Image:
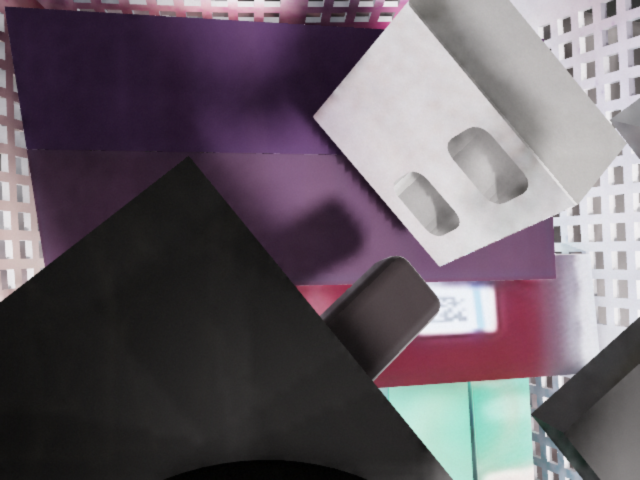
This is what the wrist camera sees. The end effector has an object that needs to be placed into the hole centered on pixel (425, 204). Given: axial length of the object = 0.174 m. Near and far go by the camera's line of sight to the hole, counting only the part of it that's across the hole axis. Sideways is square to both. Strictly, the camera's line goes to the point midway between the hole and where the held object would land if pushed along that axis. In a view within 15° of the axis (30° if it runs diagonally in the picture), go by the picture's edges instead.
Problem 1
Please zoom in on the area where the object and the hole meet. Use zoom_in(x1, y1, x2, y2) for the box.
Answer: zoom_in(320, 130, 580, 390)
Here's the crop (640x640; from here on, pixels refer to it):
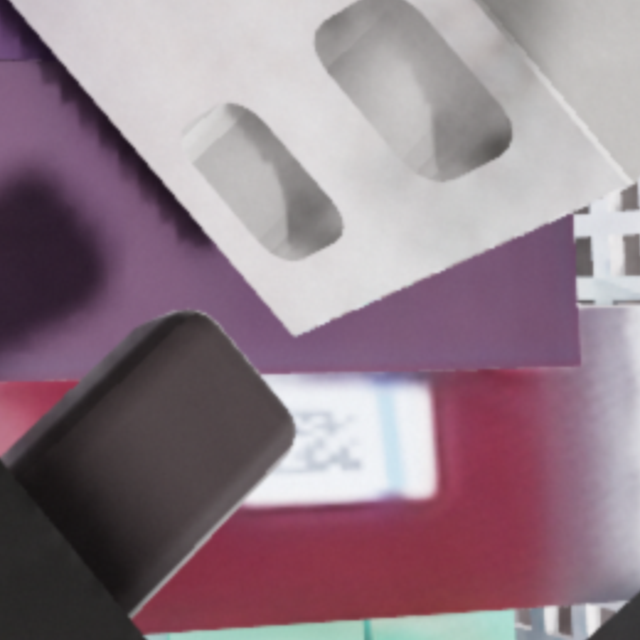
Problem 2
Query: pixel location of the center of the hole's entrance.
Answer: (260, 182)
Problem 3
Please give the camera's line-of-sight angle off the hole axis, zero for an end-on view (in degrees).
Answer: 51°
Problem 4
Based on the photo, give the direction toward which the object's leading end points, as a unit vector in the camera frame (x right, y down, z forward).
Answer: [0.68, -0.57, 0.46]
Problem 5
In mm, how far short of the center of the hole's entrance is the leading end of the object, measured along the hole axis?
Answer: 23 mm
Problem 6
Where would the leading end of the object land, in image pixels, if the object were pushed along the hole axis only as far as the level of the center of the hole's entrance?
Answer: (328, 266)
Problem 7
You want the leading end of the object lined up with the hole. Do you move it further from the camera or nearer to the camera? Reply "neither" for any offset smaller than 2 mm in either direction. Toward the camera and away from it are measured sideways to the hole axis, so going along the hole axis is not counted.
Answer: nearer
